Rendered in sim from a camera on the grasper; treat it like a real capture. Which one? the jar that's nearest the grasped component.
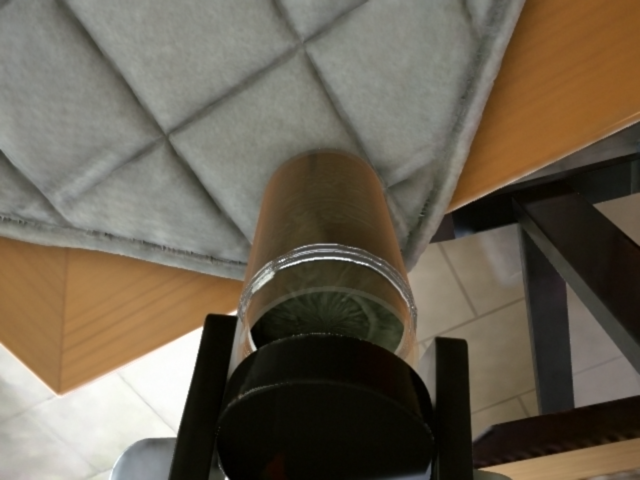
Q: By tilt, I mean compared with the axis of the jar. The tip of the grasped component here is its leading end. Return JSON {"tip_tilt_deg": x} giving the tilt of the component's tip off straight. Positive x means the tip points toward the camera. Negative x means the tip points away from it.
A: {"tip_tilt_deg": 3}
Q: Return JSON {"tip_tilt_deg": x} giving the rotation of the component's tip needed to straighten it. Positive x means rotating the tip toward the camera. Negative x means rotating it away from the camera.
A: {"tip_tilt_deg": -3}
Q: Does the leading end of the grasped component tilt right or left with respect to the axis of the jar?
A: Right
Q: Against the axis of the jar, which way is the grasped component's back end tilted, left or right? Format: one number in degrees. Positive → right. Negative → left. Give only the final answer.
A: -5
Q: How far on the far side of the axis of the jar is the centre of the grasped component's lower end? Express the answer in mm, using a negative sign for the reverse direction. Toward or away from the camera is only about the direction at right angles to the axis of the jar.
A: 8.9
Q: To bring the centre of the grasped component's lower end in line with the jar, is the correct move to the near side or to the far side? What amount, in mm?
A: Near side, 8.9 mm
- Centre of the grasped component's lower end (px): (327, 410)
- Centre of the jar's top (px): (328, 362)
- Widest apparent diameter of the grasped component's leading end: 206 px
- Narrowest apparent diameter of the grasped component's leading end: 140 px
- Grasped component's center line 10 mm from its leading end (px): (323, 450)
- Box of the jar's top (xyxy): [236, 285, 420, 428]
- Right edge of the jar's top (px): (420, 360)
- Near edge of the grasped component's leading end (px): (324, 332)
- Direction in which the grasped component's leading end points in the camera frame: [0.08, -0.52, 0.85]
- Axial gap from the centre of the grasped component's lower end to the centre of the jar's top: 5.2 mm
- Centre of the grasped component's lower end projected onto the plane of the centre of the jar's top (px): (327, 393)
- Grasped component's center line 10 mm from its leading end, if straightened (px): (328, 448)
